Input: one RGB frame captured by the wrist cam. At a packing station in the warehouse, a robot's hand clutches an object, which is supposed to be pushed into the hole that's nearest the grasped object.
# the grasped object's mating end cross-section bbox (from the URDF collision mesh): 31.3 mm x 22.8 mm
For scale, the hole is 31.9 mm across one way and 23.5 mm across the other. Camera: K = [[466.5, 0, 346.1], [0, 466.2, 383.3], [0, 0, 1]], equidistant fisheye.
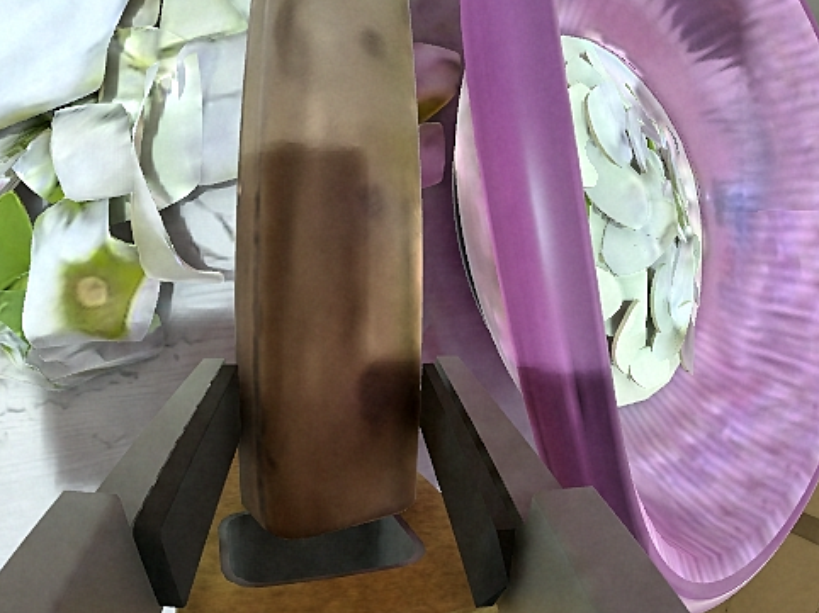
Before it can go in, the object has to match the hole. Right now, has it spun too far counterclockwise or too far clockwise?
counterclockwise
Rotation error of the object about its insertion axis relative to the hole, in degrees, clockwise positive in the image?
-15.2
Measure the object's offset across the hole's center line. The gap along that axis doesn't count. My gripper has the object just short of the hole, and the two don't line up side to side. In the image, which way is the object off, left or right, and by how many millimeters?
Right, 1.9 mm
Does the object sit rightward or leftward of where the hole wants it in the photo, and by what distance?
Rightward, 1.9 mm
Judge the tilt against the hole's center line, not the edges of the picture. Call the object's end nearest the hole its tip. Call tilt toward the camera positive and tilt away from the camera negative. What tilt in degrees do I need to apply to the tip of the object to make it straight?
-3.5°
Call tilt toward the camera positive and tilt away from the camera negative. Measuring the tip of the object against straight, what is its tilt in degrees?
+3.5°
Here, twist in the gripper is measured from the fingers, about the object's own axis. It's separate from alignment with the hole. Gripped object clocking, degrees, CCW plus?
+29.9°
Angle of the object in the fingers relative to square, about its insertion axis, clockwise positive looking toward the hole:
-29.9°
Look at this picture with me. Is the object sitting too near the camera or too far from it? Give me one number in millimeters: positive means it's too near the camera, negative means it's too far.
-9.4 mm
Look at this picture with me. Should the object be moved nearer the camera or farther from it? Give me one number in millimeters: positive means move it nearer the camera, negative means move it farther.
+9.4 mm
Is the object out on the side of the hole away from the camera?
Yes
